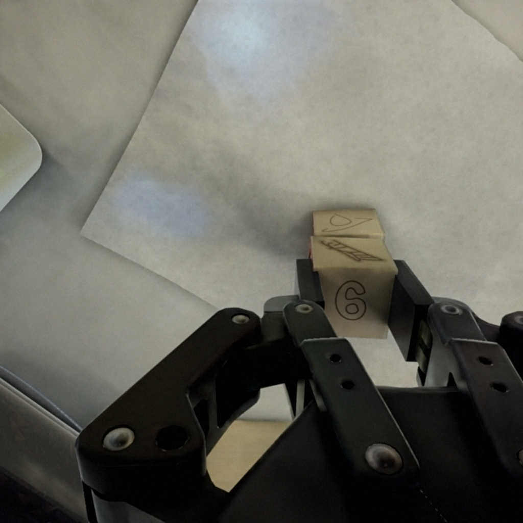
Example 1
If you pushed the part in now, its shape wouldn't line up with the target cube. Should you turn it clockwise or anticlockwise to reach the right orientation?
Turn it anticlockwise.

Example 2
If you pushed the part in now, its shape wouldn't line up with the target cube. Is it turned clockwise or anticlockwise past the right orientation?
It's turned clockwise past it.

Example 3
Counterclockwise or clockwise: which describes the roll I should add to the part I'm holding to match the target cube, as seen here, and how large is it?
Counterclockwise, 4.7°.

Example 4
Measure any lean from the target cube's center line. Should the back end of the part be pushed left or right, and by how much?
Left, 1.7°

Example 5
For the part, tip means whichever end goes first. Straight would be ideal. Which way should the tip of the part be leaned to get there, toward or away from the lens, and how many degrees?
Toward the lens, 3.3°

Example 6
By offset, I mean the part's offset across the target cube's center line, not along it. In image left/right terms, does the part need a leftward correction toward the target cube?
No

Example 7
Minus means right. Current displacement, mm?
2.8 mm

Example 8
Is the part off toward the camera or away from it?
toward

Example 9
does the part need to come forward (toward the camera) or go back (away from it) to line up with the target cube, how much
back, 1.7 mm

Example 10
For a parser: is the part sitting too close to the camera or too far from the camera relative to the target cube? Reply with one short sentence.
It is too close to the camera.
